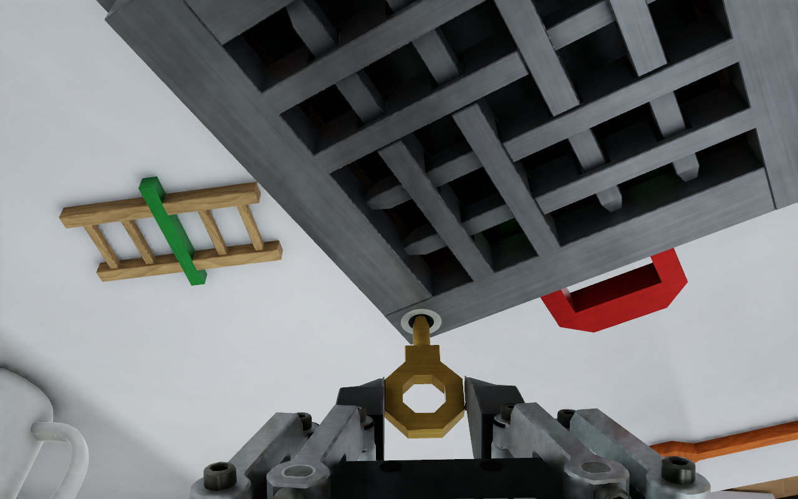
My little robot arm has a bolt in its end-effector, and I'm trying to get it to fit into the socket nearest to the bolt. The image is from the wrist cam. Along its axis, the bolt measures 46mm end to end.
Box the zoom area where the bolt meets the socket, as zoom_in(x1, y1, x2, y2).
zoom_in(370, 270, 490, 390)
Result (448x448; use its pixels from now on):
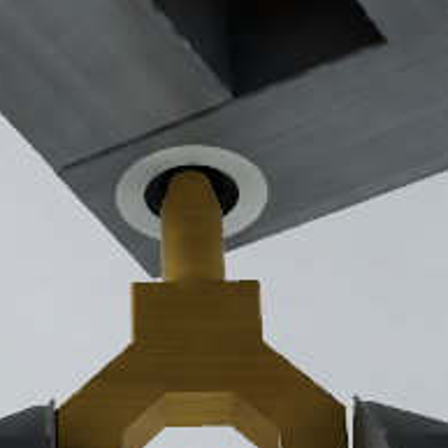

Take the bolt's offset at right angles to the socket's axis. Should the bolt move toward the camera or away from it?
away

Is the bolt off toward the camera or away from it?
toward

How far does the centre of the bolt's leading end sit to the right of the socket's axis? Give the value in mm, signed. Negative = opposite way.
-0.1

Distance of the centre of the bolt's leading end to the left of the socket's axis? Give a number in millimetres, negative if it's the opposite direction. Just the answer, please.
+0.1

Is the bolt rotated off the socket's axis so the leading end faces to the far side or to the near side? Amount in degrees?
3.6° to the near side
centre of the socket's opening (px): (191, 195)
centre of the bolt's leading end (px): (189, 179)
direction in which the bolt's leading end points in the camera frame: [-0.01, -0.75, 0.67]

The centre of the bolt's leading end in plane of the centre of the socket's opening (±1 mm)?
yes
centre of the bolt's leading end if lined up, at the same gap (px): (192, 201)
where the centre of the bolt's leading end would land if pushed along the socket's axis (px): (189, 173)
